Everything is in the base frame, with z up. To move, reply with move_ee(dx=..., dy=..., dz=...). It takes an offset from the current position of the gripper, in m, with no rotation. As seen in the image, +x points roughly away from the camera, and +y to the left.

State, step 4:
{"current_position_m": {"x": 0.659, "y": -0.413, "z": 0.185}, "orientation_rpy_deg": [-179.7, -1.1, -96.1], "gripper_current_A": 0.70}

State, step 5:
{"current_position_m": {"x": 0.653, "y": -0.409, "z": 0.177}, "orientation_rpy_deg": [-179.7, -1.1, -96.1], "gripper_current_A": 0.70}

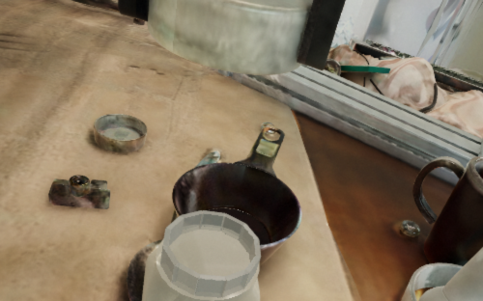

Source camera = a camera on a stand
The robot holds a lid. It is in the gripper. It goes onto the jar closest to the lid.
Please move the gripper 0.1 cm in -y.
move_ee(dx=0.000, dy=-0.001, dz=0.000)
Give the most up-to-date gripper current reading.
0.70 A
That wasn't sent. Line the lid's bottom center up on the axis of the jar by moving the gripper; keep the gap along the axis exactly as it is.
move_ee(dx=-0.003, dy=-0.008, dz=0.000)
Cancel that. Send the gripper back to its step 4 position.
move_ee(dx=0.006, dy=-0.004, dz=0.008)
